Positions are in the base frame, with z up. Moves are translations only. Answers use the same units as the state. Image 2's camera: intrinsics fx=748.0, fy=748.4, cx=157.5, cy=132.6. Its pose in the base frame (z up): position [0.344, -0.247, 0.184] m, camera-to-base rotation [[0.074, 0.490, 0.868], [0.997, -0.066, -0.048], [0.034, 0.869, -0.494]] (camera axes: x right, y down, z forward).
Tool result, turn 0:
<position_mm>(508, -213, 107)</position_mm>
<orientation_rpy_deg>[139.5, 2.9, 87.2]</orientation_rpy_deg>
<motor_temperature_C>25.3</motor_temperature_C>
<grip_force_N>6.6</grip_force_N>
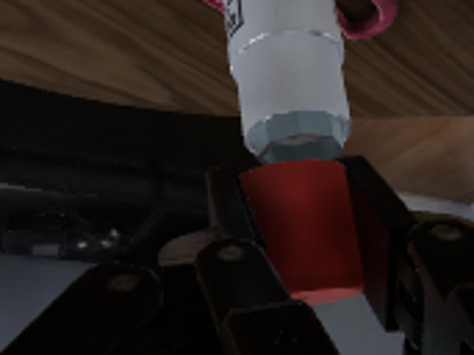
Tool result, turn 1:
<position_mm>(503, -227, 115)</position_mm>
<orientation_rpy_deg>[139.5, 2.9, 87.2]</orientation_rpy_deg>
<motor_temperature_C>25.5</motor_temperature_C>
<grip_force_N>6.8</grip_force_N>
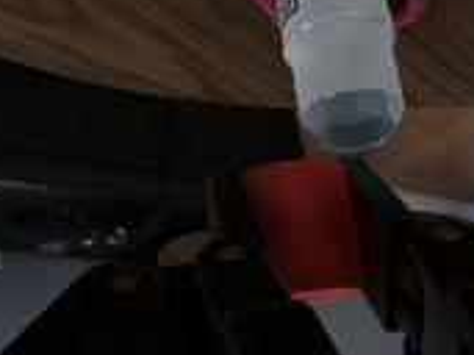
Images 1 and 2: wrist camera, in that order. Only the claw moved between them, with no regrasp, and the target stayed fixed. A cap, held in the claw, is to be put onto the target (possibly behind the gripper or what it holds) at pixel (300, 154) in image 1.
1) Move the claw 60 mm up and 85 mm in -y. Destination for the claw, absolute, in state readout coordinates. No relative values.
(503, -312, 175)
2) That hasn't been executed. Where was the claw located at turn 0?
(508, -213, 107)
